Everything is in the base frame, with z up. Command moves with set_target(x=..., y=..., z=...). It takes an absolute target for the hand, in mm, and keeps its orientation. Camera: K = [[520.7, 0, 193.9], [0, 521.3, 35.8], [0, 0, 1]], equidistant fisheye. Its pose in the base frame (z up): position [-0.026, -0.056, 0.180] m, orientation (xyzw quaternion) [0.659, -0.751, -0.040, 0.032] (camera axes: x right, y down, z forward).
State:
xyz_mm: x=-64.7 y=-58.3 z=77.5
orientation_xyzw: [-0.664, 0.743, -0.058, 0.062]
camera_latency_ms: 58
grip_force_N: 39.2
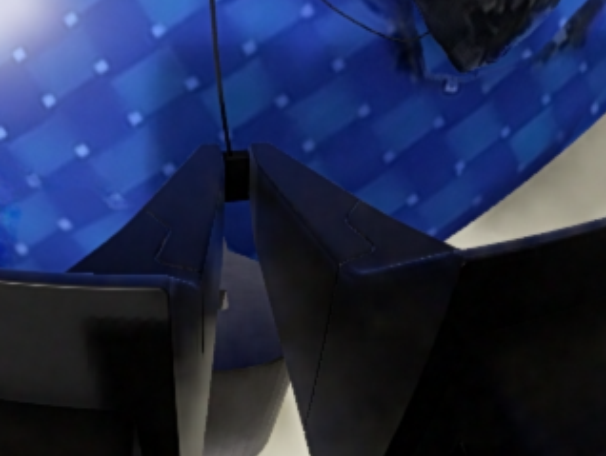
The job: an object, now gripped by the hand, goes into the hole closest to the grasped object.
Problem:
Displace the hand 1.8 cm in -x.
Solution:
set_target(x=-82.7, y=-58.3, z=77.5)
